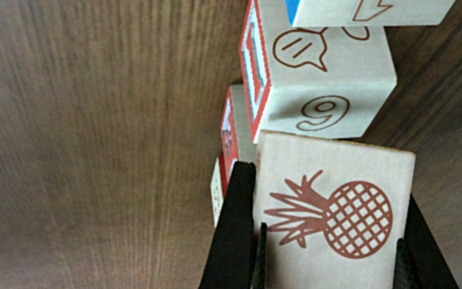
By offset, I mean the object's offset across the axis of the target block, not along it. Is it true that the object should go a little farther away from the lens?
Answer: Yes
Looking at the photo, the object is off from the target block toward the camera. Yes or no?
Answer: Yes
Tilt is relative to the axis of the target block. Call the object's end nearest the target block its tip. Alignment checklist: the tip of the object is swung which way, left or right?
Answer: right
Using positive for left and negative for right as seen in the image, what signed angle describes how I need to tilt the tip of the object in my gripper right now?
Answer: 20°
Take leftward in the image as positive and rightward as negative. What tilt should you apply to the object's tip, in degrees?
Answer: 20°
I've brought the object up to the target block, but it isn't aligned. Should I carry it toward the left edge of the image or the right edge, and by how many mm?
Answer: The left edge, 1 mm
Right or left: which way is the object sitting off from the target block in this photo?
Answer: right
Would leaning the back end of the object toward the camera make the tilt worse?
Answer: No
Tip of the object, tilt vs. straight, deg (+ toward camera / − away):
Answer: 23°
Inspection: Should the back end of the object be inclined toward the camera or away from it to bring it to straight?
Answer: The back end should be inclined 23° toward the camera.
